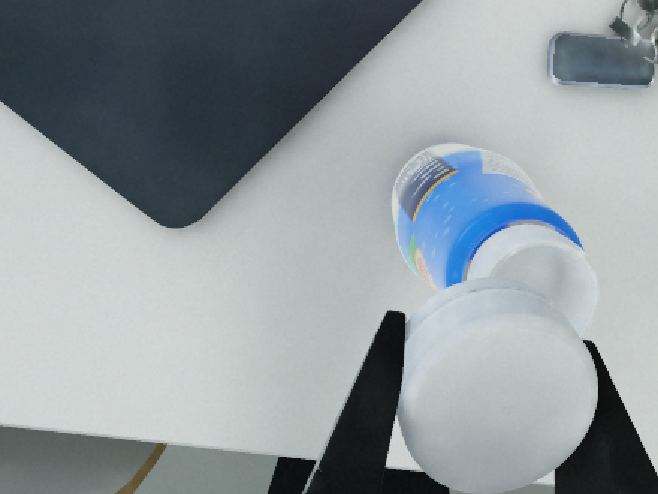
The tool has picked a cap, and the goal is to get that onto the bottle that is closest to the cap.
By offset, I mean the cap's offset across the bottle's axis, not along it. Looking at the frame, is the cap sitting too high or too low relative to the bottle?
Too low
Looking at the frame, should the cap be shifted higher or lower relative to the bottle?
Higher
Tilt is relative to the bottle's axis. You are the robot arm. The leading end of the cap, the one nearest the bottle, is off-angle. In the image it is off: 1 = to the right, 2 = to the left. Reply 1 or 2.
2
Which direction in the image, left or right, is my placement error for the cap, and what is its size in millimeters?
Left, 18.9 mm
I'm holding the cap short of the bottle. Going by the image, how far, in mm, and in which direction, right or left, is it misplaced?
18.9 mm, left
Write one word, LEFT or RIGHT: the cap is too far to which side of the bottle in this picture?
LEFT
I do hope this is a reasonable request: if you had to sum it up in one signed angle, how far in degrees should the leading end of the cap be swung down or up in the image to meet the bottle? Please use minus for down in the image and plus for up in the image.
-6.5°
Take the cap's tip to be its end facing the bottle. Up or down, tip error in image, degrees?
Up 6.5°
